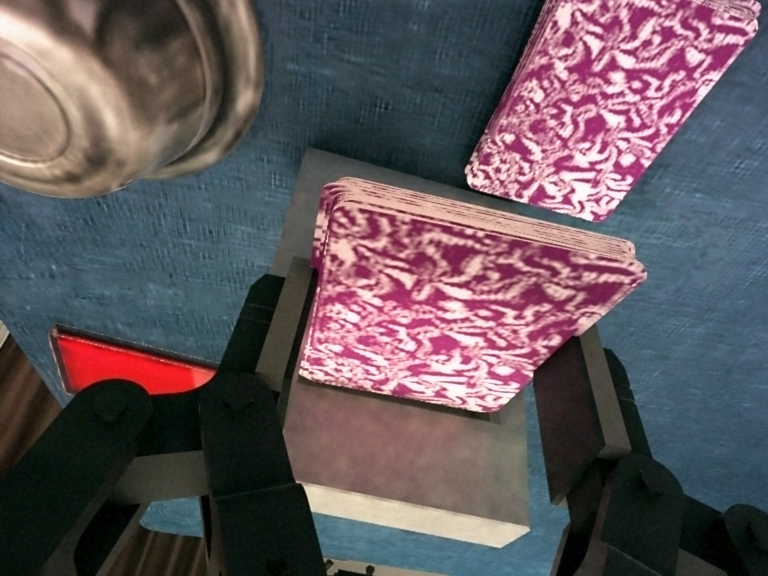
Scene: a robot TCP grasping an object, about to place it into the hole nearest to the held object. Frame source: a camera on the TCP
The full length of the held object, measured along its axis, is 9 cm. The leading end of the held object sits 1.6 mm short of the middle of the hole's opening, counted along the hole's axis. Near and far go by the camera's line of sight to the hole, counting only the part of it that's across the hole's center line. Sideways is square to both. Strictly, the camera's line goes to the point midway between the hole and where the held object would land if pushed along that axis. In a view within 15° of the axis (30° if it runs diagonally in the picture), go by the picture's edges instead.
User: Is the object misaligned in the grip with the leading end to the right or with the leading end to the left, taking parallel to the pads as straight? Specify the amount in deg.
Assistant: Left, 1°
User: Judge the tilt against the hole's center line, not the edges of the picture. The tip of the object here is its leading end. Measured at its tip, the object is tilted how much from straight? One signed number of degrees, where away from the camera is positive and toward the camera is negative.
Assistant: +9°
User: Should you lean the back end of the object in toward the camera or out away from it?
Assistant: away
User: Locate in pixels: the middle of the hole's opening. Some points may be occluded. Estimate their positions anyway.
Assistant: (391, 388)
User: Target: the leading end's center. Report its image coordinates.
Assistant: (393, 387)
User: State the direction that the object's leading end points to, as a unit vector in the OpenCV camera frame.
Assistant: [-0.18, 0.47, 0.86]
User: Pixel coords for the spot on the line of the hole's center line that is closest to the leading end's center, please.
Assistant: (392, 385)
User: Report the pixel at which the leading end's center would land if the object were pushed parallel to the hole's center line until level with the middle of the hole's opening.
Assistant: (392, 389)
